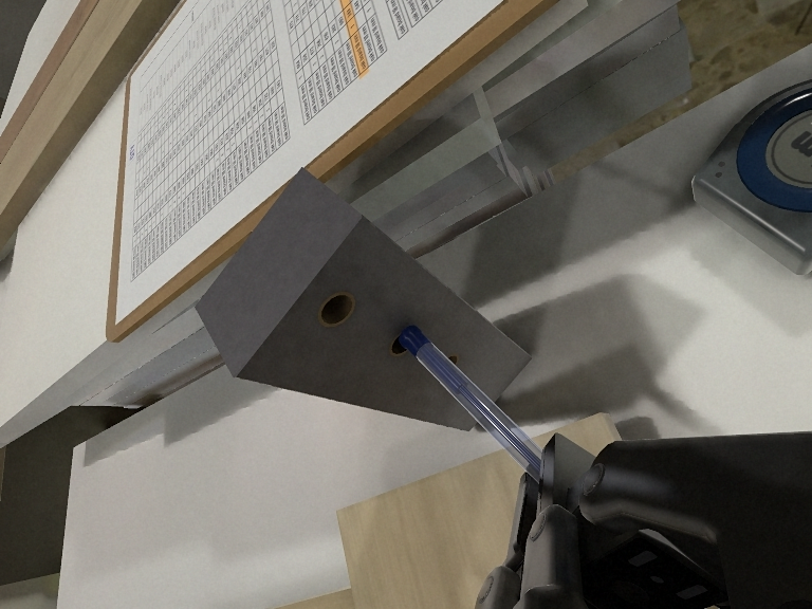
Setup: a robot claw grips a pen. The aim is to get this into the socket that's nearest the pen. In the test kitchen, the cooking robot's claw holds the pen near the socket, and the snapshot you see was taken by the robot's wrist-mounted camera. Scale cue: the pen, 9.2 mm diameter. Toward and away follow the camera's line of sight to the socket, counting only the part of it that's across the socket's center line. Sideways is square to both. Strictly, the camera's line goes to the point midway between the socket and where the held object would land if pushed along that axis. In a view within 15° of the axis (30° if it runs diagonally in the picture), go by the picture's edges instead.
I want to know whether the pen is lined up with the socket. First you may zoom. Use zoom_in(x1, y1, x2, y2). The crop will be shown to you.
zoom_in(380, 300, 490, 410)
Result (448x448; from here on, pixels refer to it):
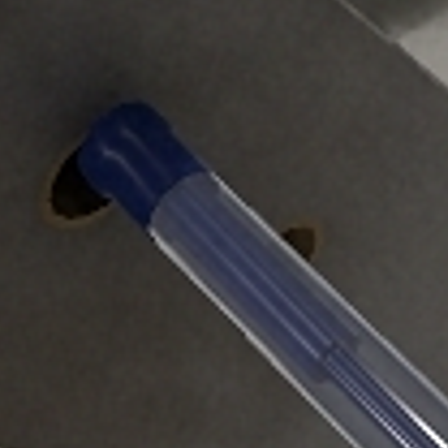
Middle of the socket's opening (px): [96, 173]
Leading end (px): [117, 140]
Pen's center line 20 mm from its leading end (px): [257, 279]
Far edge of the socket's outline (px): [118, 195]
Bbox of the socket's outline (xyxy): [50, 126, 141, 219]
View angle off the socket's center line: 57°
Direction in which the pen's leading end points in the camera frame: [-0.58, -0.55, 0.60]
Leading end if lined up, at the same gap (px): [104, 181]
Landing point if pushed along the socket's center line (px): [109, 132]
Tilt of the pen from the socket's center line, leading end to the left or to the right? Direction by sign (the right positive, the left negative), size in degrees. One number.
0
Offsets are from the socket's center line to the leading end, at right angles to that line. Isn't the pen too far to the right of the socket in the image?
Yes
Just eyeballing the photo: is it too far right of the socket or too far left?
It's too far right.
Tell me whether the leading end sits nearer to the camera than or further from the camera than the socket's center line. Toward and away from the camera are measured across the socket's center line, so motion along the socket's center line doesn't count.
Nearer
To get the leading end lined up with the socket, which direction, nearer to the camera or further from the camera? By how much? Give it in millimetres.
3 mm further
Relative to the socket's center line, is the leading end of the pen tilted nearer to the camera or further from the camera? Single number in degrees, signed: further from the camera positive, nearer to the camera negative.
1
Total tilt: 1°
